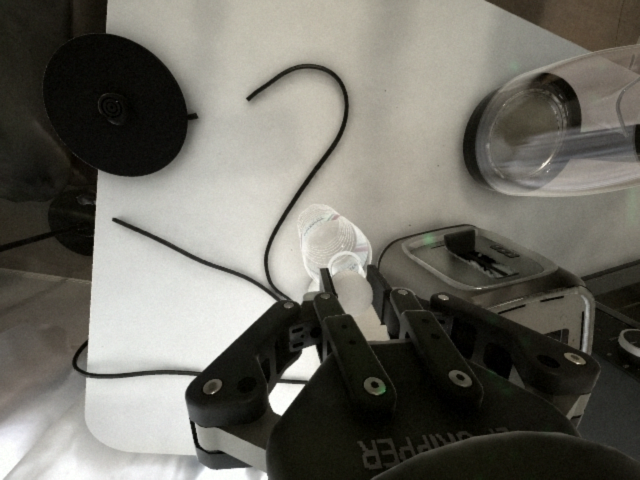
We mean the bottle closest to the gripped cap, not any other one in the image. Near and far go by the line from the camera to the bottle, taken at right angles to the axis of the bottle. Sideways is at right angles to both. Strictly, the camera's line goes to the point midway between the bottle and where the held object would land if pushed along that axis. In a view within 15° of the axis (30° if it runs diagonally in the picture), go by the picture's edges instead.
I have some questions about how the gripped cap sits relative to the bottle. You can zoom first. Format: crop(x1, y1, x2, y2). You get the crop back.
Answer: crop(300, 230, 400, 330)
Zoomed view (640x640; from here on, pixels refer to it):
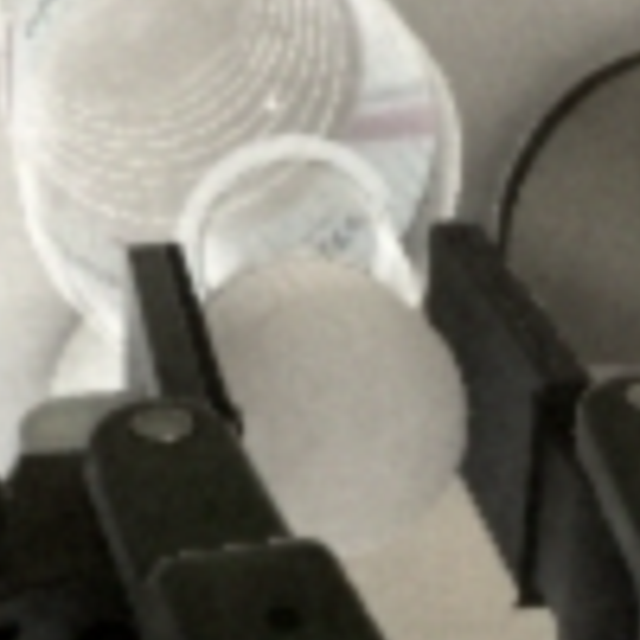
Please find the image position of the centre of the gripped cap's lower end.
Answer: (298, 377)
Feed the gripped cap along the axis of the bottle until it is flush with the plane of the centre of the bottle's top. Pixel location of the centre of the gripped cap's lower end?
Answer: (274, 331)
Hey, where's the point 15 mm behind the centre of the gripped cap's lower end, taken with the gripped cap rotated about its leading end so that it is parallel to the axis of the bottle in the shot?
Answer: (334, 446)
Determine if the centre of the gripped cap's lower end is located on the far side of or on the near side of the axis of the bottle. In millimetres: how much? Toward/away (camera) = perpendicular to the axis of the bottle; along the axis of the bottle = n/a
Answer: Far side, 0.5 mm
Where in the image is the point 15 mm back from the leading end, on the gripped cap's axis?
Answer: (329, 417)
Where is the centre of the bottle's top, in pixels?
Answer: (320, 301)
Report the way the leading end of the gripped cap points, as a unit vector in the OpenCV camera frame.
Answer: [-0.10, -0.07, 0.99]
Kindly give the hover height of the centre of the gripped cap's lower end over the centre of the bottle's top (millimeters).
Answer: 11.9 mm
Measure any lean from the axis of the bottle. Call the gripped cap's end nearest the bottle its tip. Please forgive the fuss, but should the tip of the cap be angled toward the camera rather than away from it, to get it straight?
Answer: Yes
